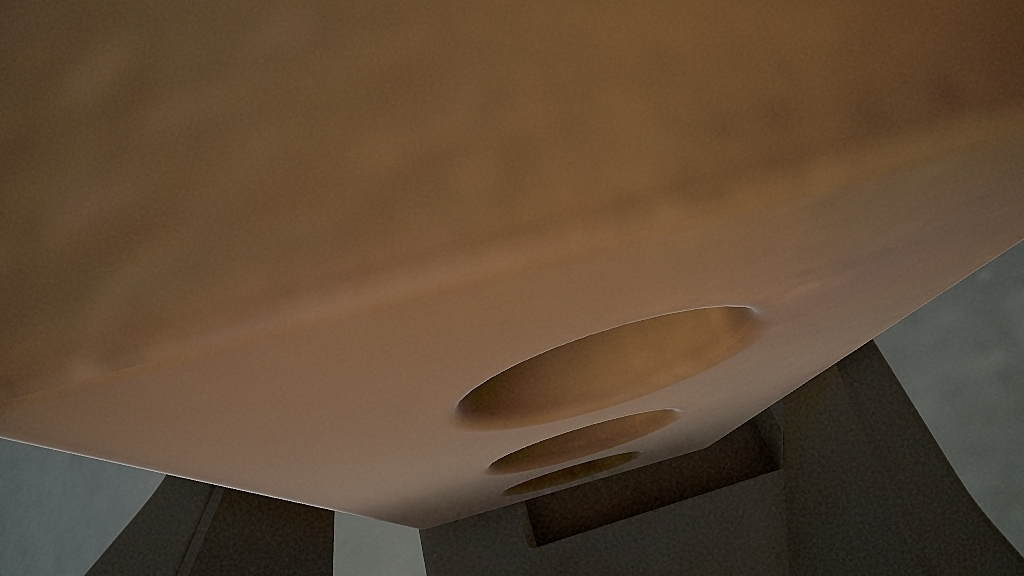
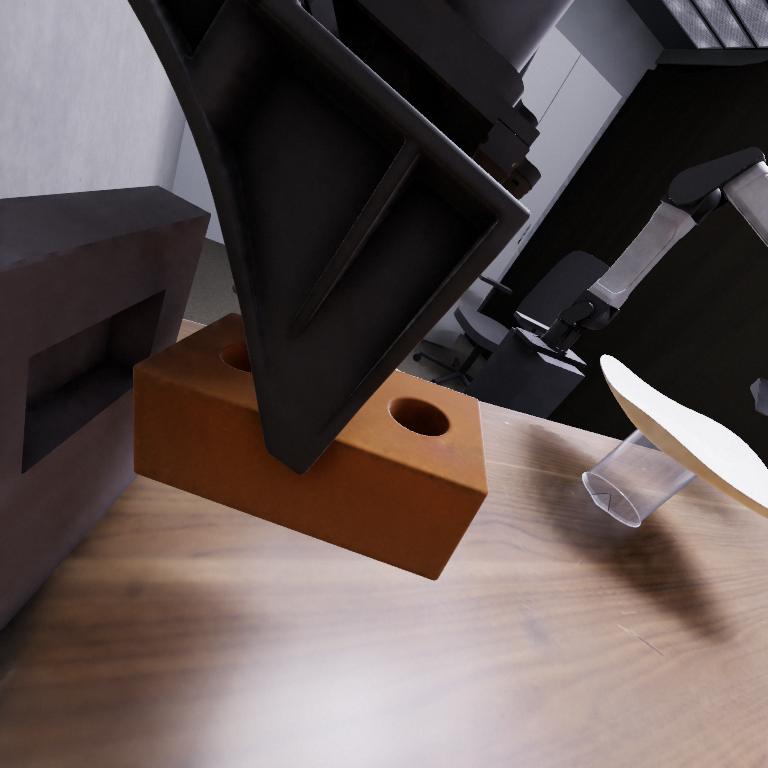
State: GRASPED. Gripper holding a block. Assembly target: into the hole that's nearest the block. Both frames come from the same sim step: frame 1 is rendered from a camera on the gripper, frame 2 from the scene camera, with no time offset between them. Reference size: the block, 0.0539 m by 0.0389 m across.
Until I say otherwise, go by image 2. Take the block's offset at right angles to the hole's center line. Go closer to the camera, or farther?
Closer.

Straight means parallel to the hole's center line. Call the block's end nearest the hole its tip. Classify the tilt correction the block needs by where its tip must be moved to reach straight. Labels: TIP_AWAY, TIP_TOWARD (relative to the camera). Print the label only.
TIP_TOWARD

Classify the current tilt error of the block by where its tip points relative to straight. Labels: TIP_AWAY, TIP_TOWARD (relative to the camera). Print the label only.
TIP_AWAY

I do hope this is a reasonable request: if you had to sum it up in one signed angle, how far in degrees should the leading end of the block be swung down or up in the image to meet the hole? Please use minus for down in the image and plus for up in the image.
+4°

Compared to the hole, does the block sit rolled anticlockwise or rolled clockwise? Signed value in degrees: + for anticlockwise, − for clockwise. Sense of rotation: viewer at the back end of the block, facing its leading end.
-1

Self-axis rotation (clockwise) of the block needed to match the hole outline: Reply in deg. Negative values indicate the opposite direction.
-1
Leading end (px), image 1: (536, 385)
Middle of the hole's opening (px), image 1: (627, 414)
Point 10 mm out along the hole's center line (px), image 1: (624, 396)
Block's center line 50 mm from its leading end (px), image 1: (533, 284)
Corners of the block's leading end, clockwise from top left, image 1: (378, 328), (637, 258), (709, 447), (419, 531)
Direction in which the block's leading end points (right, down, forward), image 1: [0.04, 0.38, 0.93]
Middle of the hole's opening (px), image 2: (102, 370)
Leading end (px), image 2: (186, 383)
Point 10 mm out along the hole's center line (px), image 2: (135, 384)
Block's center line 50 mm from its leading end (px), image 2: (321, 431)
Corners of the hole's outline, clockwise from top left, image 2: (28, 357), (166, 288), (144, 377), (21, 475)
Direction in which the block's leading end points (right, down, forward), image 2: [-0.94, -0.33, 0.01]
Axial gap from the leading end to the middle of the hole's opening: 19.0 mm
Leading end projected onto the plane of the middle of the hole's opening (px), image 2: (132, 358)
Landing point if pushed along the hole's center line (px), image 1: (551, 419)
